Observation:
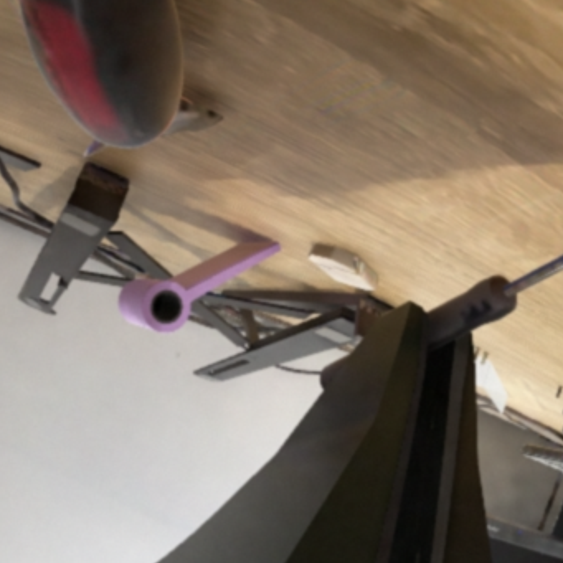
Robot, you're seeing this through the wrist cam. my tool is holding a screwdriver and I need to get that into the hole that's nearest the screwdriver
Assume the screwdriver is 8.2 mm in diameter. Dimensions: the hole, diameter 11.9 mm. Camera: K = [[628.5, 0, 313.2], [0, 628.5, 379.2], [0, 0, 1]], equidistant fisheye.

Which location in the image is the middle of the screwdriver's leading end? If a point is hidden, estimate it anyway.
(331, 381)
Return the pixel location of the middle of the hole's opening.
(166, 307)
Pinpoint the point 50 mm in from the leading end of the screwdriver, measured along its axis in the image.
(477, 307)
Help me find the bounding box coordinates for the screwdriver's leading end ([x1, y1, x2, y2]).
[317, 366, 345, 397]
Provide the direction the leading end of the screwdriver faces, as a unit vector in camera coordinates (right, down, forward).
[-0.53, 0.28, 0.80]
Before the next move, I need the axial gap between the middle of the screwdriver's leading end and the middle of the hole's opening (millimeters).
127.3 mm
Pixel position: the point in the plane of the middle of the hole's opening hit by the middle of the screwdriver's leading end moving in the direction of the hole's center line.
(164, 329)
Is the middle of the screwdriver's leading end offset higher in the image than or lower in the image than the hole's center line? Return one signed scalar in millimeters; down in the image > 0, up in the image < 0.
9.7
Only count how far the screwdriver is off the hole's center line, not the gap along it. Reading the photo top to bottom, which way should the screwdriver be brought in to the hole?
Toward the top
